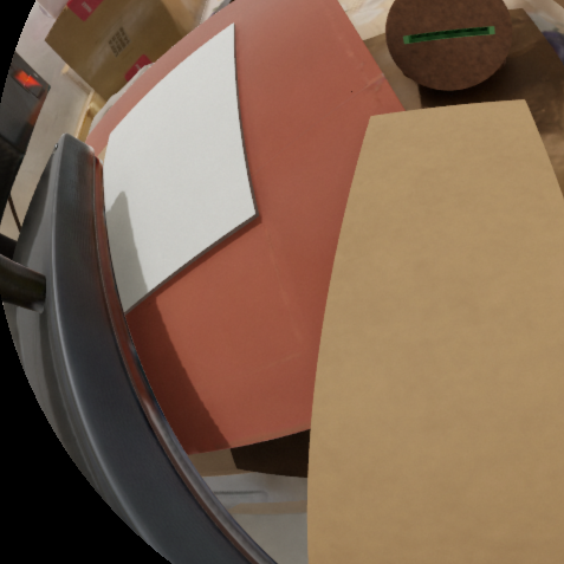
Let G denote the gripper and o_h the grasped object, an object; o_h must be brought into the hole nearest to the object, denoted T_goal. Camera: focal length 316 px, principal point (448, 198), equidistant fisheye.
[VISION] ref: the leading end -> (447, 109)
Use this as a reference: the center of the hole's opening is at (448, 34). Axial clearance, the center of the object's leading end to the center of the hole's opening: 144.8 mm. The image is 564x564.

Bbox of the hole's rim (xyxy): [408, 27, 489, 42]
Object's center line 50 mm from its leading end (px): (451, 205)
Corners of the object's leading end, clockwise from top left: (370, 115), (525, 99), (524, 105), (372, 121)
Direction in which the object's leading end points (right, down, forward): [-0.03, -0.74, 0.67]
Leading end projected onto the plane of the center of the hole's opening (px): (448, 28)
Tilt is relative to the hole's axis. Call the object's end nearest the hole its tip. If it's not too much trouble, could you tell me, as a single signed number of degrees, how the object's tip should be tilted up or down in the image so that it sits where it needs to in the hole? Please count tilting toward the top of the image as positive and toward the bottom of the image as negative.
-4°
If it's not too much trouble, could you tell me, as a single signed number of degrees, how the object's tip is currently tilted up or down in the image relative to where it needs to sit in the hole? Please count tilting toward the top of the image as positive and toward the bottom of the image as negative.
+4°
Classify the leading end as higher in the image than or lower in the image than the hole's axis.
Higher
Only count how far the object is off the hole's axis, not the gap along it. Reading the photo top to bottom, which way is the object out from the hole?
Toward the top
